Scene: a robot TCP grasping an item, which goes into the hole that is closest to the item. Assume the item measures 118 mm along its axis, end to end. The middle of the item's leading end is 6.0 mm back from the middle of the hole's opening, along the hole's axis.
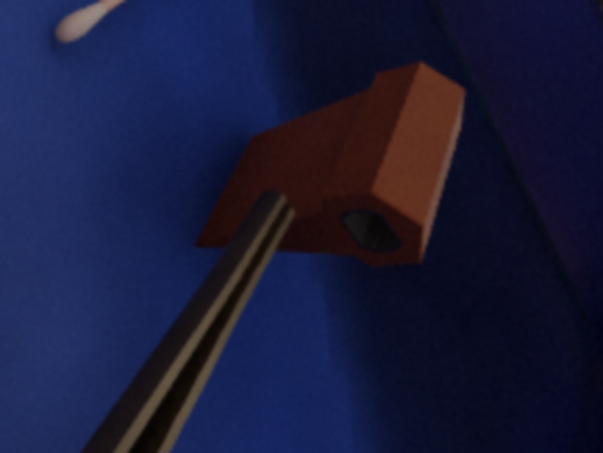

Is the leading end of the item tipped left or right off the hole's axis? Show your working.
Leading end at (277, 203)
30 mm back along its center line: (185, 356)
If it were straight, that would be at (198, 364)
The difference has a component of 15.0 px left
At about 7.58 px/mm, that's 15.0 / 7.58 = 2.0 mm
Its rear end leans asin(2.0 / 30) = 4° that way, so its leading end points right
Answer: Right
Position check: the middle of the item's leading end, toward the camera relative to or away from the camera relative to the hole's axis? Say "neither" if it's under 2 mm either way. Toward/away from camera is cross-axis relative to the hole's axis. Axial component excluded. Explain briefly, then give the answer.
Leading end at (277, 203), hole at (370, 231)
Gap along the axis ≈ 6.0 mm
Pushed straight in, it lands at (290, 178)
Its miss has a component of 14.3 px toward the camera
Scale that way ≈ 3.74 px/mm
Offset = 14.3 / 3.74 = 3.8 mm
Answer: Toward
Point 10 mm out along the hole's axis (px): (352, 279)
